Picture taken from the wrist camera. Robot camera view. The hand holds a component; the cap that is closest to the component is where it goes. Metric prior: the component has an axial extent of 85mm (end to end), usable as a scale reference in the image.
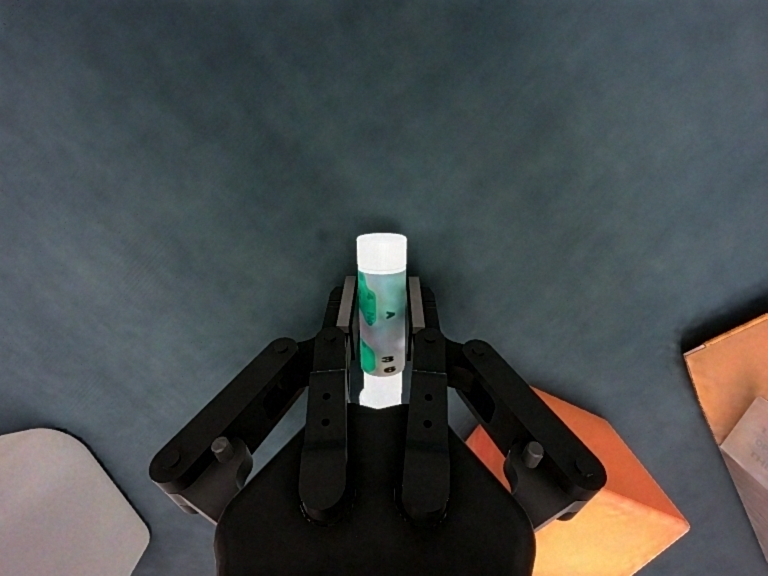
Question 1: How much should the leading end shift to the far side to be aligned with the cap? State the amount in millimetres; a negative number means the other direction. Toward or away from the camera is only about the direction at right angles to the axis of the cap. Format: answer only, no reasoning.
+4.8

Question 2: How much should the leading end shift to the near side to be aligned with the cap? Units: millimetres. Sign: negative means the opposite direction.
-4.8

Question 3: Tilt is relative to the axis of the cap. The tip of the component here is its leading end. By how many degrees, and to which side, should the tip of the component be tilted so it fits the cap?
2° to the right

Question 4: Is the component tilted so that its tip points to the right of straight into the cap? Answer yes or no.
no
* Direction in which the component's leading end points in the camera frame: [0.01, 0.95, 0.31]

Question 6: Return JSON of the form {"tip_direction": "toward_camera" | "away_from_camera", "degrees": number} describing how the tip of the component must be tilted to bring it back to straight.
{"tip_direction": "away_from_camera", "degrees": 4}
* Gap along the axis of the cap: 6.5 mm
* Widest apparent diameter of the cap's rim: 36 px
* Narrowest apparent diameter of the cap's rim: 24 px
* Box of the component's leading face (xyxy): [364, 381, 401, 403]
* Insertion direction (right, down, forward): [0.03, 0.93, 0.38]
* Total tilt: 4°
